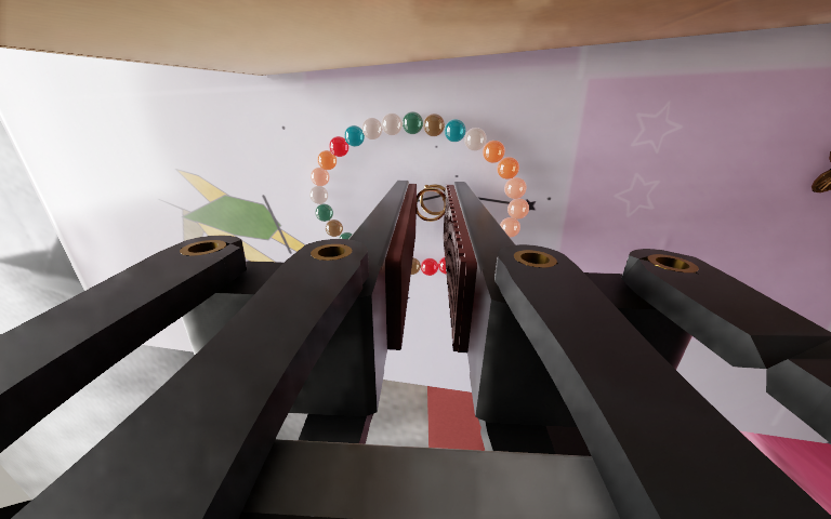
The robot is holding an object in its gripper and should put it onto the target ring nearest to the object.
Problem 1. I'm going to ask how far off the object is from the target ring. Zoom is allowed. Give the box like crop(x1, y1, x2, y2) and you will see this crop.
crop(380, 140, 490, 250)
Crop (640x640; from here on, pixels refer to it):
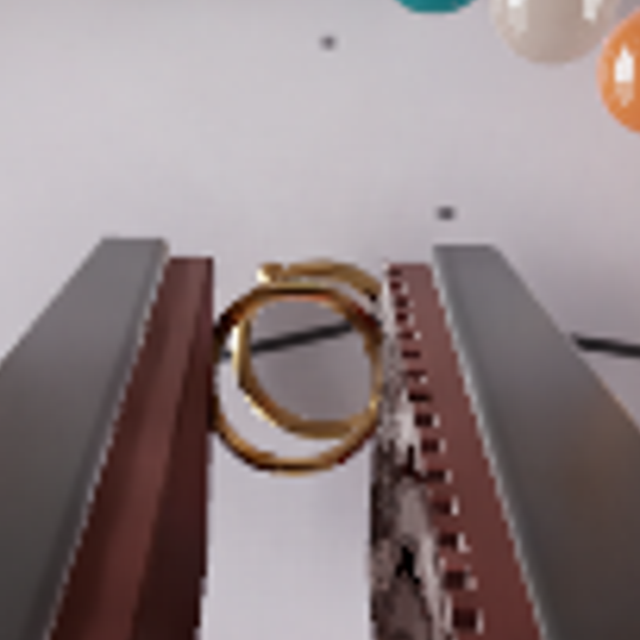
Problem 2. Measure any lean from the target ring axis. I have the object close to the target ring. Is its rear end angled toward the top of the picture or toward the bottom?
Top
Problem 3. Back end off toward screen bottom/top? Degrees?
Toward screen top, 12°
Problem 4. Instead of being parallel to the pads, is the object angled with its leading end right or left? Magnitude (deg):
Hard to tell from this view: probably between 7 degrees left and 34 degrees right. A closer look or another angle would help.
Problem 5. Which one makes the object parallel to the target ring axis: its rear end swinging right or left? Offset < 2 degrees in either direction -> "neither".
left
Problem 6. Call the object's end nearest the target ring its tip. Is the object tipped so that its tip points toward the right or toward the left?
Its tip points toward the left.
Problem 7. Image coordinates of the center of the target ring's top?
x=314, y=349
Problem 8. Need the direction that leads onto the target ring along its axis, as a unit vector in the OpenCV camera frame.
[0.22, -0.41, 0.88]
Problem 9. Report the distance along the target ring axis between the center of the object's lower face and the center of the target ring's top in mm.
6.8 mm
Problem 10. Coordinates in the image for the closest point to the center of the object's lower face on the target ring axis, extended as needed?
x=296, y=375
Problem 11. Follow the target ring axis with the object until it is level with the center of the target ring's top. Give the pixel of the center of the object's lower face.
x=317, y=350
